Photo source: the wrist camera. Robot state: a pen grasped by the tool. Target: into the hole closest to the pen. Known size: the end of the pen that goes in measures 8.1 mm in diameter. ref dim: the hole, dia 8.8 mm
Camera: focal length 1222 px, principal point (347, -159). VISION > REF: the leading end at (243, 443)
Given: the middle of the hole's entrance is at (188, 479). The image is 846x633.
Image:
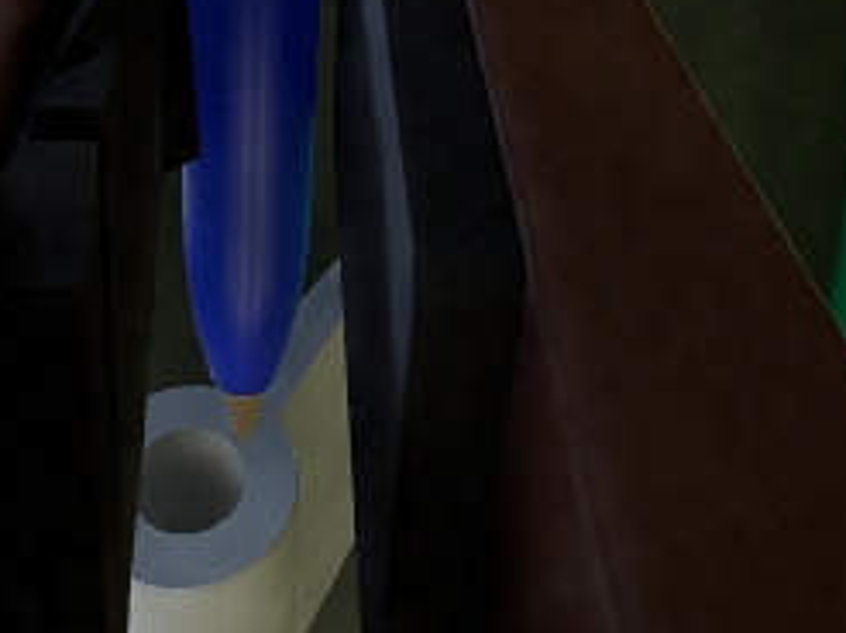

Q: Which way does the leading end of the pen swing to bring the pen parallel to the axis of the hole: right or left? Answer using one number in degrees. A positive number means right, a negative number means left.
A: 0.5
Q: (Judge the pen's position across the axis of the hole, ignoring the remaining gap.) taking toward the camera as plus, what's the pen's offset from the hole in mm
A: +1.8 mm
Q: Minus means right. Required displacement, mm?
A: 4.1 mm
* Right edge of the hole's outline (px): (246, 474)
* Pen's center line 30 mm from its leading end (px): (247, 124)
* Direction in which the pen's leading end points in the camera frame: [-0.05, 0.89, 0.46]
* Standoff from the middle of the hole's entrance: 6.2 mm
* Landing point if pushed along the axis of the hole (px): (243, 497)
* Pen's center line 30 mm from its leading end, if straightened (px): (243, 123)
